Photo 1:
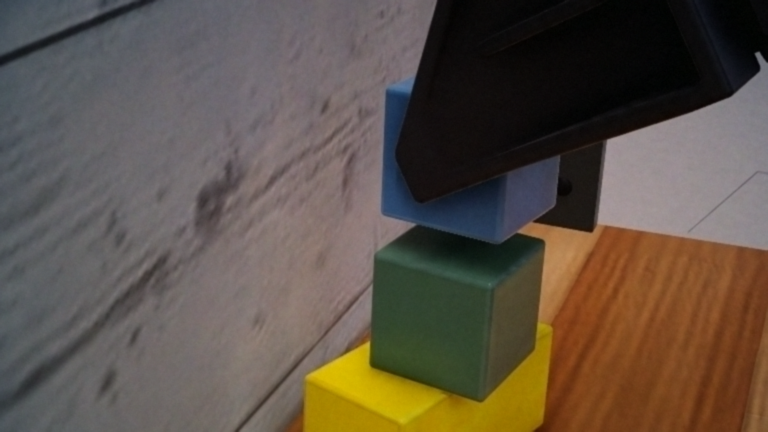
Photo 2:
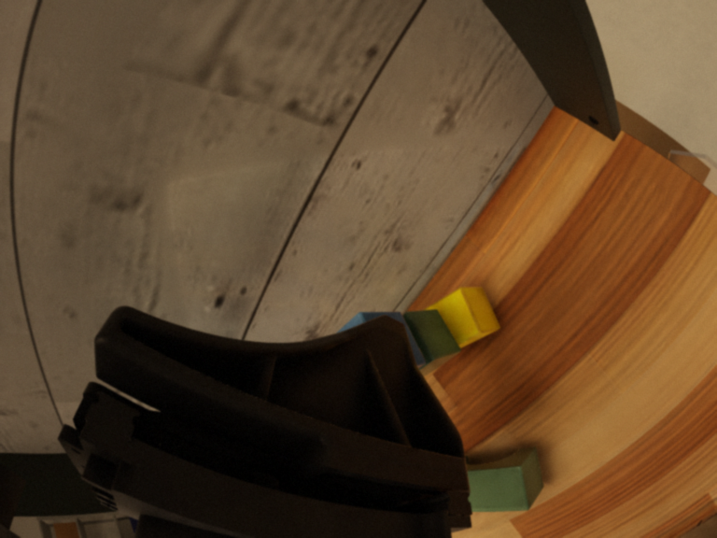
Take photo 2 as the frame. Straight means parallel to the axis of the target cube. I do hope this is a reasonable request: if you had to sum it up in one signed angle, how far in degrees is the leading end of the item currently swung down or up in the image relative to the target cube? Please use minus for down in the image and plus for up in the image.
-2°
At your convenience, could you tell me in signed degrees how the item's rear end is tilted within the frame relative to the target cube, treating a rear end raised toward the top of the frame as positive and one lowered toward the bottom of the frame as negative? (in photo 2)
+2°
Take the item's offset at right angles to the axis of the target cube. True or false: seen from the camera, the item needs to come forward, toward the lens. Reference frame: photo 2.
False
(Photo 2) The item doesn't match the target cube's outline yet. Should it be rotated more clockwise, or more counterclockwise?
It should be rotated more counterclockwise.
